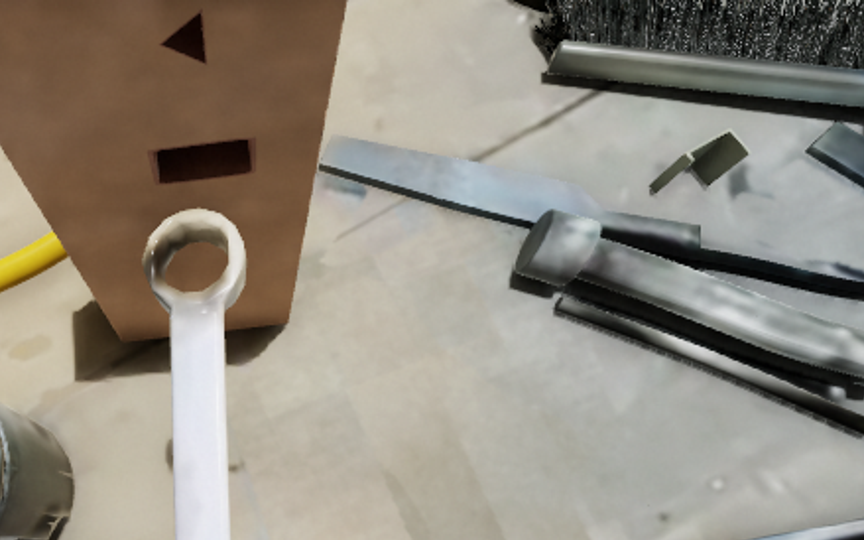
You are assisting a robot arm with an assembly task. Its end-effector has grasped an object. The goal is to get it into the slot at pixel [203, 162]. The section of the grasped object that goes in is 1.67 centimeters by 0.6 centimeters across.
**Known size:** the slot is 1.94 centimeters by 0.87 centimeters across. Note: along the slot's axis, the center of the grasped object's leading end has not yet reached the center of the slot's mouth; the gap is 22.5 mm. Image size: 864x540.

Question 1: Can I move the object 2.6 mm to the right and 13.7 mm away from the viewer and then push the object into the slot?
Not yet. Swing the object's rear end 3.8° to the right and 3.2° toward the viewer, pivoting on its leading end. Roll it 4.4° clockwise, as seen from its rear end. Then make that move, and slide it straight in.
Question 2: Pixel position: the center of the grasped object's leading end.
[195, 219]
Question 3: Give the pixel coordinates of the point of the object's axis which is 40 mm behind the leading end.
[201, 457]
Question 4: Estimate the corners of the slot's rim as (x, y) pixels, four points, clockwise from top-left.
[151, 151], [251, 138], [251, 172], [160, 184]
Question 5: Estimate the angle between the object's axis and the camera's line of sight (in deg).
56.8°
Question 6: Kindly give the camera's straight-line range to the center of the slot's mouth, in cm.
11.6 cm
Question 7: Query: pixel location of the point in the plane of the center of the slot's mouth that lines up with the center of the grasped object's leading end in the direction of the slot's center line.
[183, 102]
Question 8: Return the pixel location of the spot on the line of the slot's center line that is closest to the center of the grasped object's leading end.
[214, 265]
